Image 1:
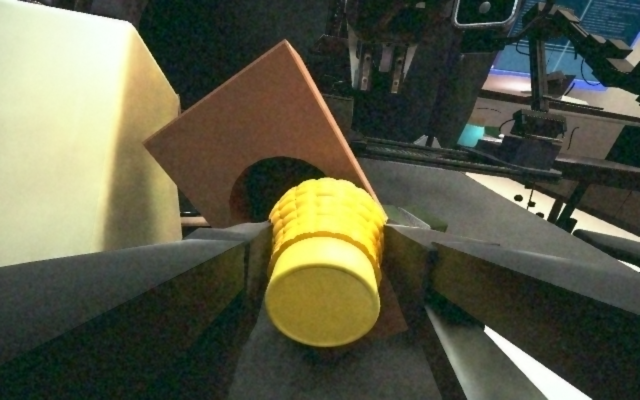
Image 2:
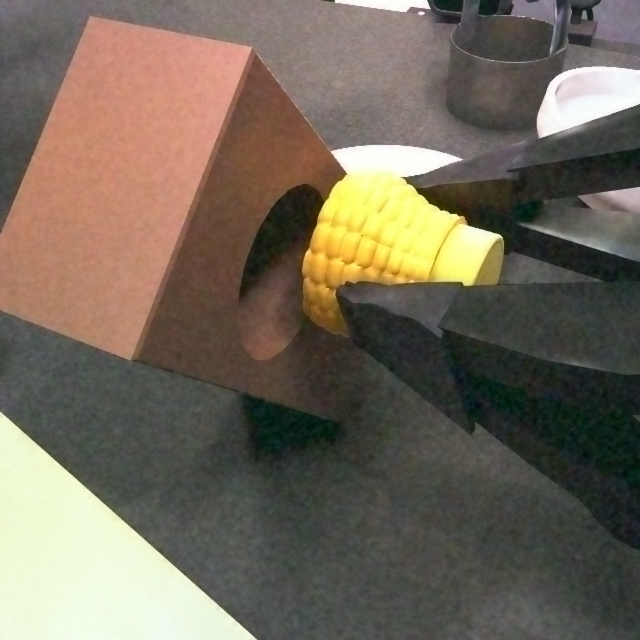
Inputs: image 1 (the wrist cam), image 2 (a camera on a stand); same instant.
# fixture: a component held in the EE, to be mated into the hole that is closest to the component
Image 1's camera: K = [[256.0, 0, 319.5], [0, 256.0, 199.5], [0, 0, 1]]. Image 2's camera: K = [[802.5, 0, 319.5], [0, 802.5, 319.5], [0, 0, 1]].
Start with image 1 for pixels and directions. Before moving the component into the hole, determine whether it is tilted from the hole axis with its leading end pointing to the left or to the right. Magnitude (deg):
1° right
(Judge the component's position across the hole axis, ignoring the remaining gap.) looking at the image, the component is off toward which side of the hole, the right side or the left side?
the right side
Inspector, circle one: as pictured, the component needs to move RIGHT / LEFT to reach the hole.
Left
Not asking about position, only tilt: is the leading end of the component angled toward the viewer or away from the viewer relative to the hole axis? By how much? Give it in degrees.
1° toward
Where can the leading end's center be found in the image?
(326, 227)
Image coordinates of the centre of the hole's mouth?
(284, 211)
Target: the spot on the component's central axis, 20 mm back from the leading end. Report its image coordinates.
(324, 263)
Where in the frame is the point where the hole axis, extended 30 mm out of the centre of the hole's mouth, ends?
(265, 260)
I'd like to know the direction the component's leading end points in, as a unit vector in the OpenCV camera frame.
[0.06, -0.40, 0.91]
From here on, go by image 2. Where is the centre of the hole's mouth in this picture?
(286, 273)
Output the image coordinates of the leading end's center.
(339, 246)
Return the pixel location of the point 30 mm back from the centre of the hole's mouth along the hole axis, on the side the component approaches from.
(409, 311)
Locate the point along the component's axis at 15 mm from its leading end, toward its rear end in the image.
(396, 264)
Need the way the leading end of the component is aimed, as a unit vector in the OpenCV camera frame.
[-0.88, -0.31, 0.36]
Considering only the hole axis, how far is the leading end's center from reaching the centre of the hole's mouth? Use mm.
5.2 mm
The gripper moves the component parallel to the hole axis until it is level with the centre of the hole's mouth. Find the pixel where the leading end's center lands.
(319, 241)
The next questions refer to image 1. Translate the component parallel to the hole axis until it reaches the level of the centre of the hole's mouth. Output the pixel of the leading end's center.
(327, 221)
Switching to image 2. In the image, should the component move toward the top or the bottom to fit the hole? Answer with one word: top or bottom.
bottom
